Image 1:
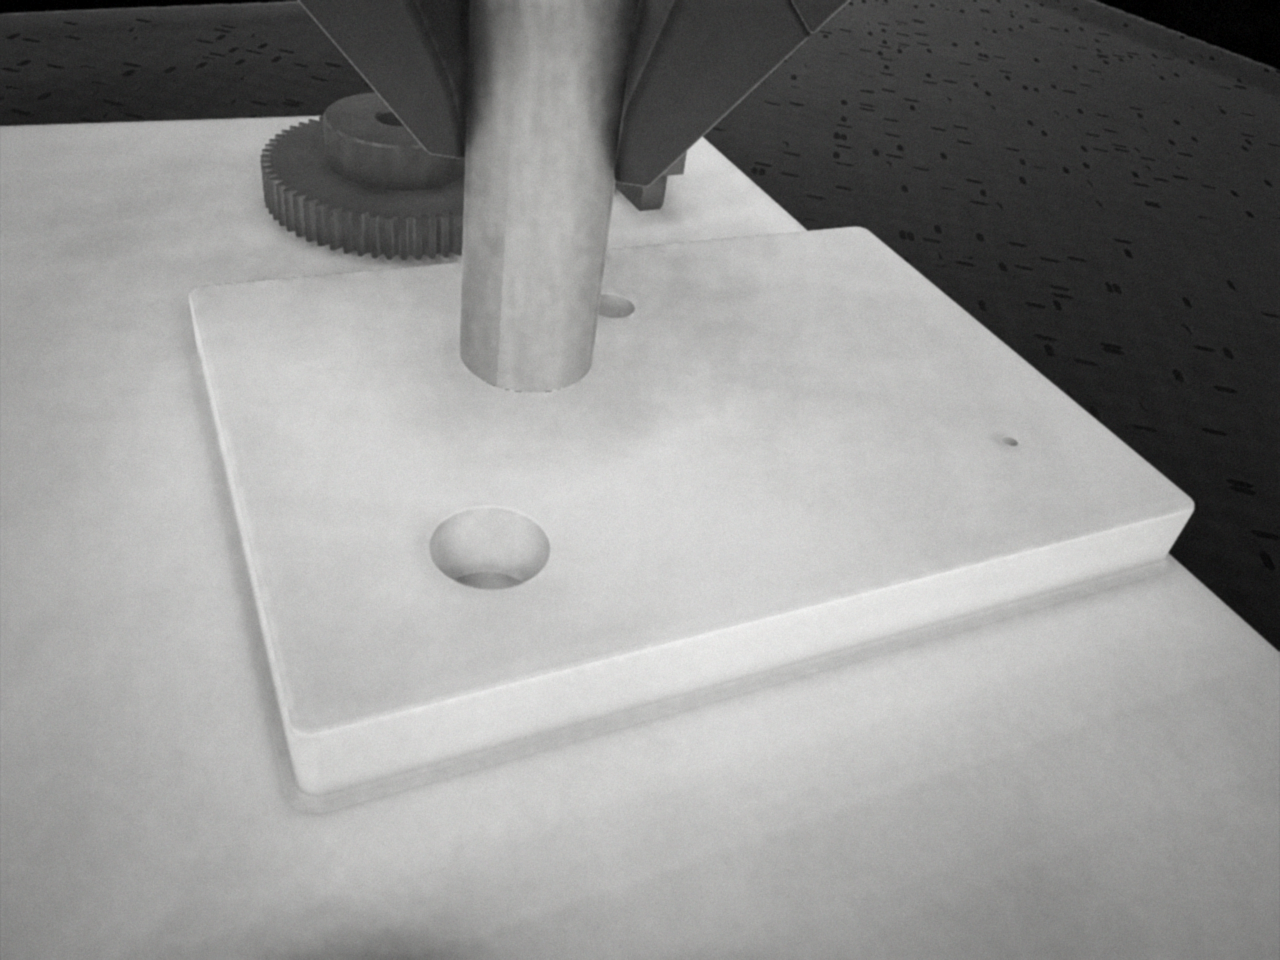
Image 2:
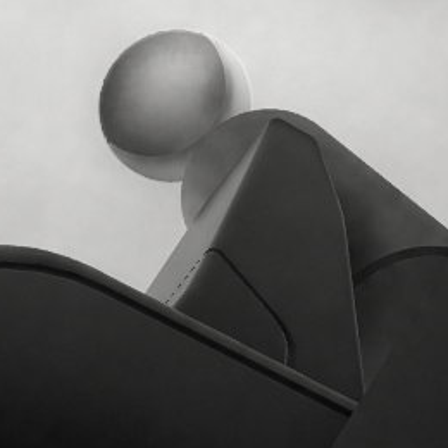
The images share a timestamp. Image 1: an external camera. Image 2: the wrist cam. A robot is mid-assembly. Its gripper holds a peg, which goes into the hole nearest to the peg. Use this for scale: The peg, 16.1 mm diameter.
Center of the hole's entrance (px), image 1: [490, 545]
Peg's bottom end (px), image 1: [526, 356]
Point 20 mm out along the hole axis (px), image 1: [496, 433]
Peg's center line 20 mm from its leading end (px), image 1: [538, 204]
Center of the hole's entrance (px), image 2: [176, 106]
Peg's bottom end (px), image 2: [264, 192]
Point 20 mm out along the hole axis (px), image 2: [212, 140]
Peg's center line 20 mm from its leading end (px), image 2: [318, 249]
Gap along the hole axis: 33.0 mm
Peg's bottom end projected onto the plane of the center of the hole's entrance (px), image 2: [196, 127]
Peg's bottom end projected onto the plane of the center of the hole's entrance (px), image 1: [512, 552]
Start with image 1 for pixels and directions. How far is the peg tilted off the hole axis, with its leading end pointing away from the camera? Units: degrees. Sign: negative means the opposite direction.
1
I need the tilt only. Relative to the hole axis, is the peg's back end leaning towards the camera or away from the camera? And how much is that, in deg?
1° towards
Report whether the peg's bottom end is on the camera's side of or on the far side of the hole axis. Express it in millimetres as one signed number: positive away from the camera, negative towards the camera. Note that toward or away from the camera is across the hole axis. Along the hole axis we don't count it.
-1.2
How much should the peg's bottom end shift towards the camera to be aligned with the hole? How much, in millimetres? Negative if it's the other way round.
-1.2
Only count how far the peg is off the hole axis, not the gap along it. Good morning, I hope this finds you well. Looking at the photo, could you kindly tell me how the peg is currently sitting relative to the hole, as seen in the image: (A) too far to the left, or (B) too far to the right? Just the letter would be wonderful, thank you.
B
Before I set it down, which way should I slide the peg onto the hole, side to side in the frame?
Left
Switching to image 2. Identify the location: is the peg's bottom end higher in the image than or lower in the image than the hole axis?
Lower
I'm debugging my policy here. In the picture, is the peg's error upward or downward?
Downward
